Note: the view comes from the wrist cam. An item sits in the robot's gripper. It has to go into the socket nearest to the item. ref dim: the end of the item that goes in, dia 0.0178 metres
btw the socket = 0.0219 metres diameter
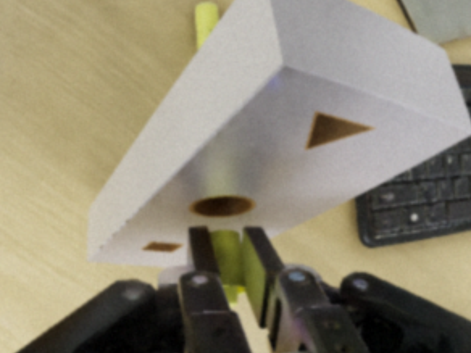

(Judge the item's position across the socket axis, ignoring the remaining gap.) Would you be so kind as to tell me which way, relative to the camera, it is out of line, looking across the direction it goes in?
Away from the camera
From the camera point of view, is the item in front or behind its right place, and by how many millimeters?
Behind, 15.1 mm
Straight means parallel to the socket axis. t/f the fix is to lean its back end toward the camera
false
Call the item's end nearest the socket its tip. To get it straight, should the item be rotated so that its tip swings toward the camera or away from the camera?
Toward the camera
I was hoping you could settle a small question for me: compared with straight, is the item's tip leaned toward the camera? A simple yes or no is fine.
No
